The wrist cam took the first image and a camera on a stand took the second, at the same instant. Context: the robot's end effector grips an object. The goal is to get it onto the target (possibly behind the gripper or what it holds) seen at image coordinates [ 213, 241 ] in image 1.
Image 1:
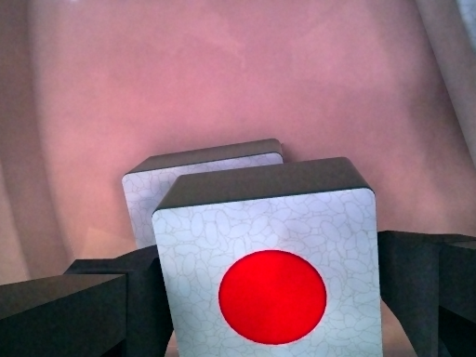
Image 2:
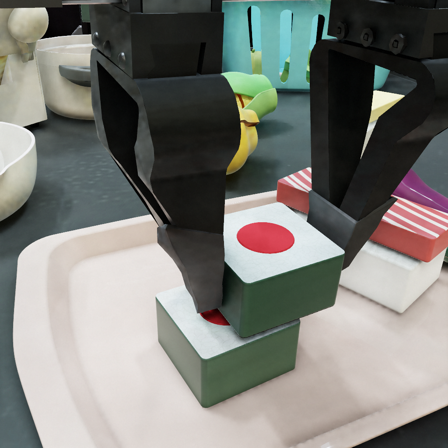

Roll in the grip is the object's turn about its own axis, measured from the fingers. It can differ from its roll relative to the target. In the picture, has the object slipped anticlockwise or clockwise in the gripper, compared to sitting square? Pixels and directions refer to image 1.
anticlockwise
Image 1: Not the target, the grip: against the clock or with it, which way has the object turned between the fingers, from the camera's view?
against
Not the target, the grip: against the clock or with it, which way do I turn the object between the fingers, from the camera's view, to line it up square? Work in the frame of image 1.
with
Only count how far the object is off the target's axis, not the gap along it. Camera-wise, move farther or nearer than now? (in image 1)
Farther
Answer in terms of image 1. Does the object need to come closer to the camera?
No.
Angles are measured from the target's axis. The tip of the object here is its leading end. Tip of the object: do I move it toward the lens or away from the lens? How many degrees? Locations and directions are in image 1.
Away from the lens, 3°
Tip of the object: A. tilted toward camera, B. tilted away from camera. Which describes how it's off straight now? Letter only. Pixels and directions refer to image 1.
A
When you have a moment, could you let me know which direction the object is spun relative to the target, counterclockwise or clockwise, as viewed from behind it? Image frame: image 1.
Clockwise
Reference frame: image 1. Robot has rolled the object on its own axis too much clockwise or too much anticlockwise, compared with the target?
clockwise
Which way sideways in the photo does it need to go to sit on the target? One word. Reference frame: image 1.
left
